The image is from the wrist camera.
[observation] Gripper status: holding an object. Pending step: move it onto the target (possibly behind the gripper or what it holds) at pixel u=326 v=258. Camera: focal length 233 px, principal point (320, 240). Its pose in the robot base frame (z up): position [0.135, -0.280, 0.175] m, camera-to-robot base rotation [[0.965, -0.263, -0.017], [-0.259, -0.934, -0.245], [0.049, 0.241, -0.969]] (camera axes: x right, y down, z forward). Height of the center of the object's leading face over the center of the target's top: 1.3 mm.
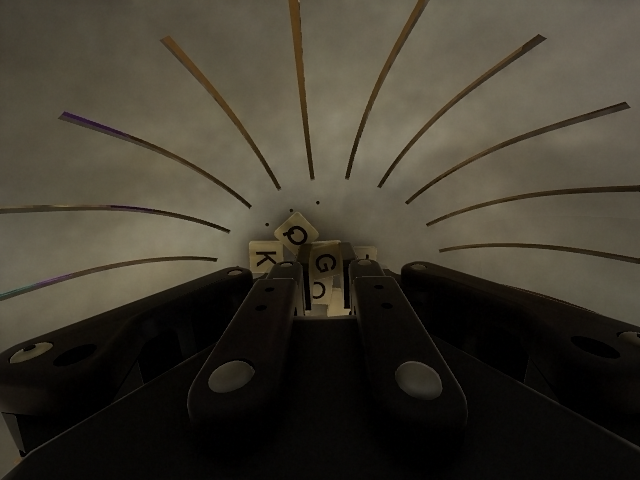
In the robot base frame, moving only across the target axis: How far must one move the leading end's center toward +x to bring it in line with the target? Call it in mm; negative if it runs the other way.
0

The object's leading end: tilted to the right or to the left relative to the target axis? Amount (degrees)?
right, 4 degrees

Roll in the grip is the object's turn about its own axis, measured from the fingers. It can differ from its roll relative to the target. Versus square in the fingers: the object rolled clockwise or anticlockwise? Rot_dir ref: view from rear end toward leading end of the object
anticlockwise

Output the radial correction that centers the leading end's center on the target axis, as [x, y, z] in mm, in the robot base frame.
[0.4, 0.3, 0.0]

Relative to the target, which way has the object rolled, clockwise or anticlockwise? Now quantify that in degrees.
anticlockwise, 12 degrees

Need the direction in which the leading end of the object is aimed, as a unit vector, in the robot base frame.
[0.07, 0.01, -1.00]

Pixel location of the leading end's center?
(325, 259)

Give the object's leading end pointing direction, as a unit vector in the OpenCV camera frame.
[0.01, -0.27, 0.96]

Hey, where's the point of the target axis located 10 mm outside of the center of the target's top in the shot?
(327, 264)

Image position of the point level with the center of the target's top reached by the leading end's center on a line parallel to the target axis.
(325, 258)
